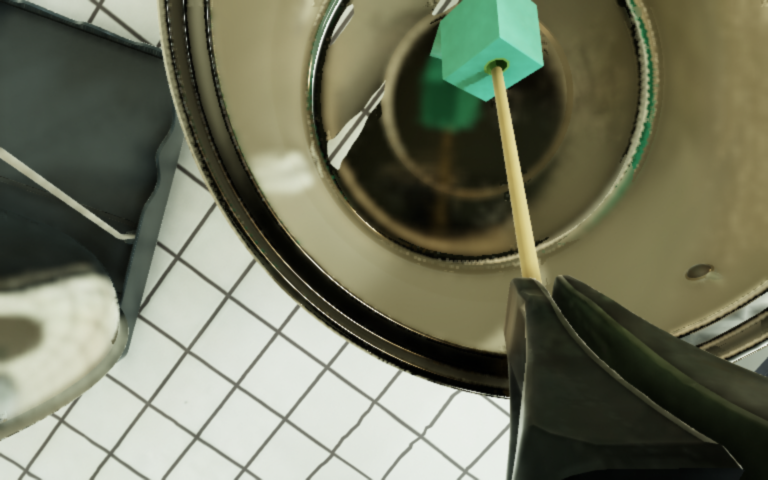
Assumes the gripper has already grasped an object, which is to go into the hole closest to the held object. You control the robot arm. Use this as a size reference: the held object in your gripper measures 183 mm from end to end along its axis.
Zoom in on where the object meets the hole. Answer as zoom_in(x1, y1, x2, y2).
zoom_in(420, 40, 540, 160)
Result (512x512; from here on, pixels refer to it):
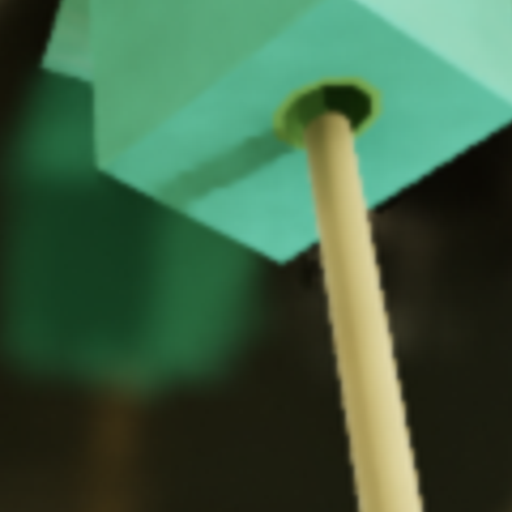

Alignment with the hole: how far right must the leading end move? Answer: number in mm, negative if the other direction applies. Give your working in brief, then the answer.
Leading end at (326, 131), hole at (327, 114)
Gap along the axis ≈ 2.1 mm
Pushed straight in, it lands at (325, 112)
Its miss has a component of 1.9 px left
Scale that way ≈ 11.06 px/mm
Offset = 1.9 / 11.06 = 0.2 mm
Answer: 0.2

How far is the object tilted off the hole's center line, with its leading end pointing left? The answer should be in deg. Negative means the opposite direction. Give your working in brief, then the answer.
Leading end at (326, 131)
30 mm back along its center line: (368, 378)
If it were straight, that would be at (349, 414)
The difference has a component of 21.2 px right
At about 11.82 px/mm, that's 21.2 / 11.82 = 1.8 mm
Its tail end leans asin(1.8 / 30) = 3° that way, so its leading end points left
Answer: 3

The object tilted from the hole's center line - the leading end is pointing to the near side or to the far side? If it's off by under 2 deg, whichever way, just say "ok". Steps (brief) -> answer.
Leading end at (326, 131)
30 mm back along its center line: (368, 378)
If it were straight, that would be at (349, 414)
The difference has a component of 28.2 px to the near side
At about 5.55 px/mm, that's 28.2 / 5.55 = 5.1 mm
Its tail end leans asin(5.1 / 30) = 10° that way, so its leading end points to the far side
Answer: Far side

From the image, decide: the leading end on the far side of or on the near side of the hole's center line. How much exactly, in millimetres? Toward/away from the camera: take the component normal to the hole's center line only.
Near side, 0.2 mm
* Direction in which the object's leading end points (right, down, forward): [0.00, -0.90, 0.43]
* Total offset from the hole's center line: 0.3 mm
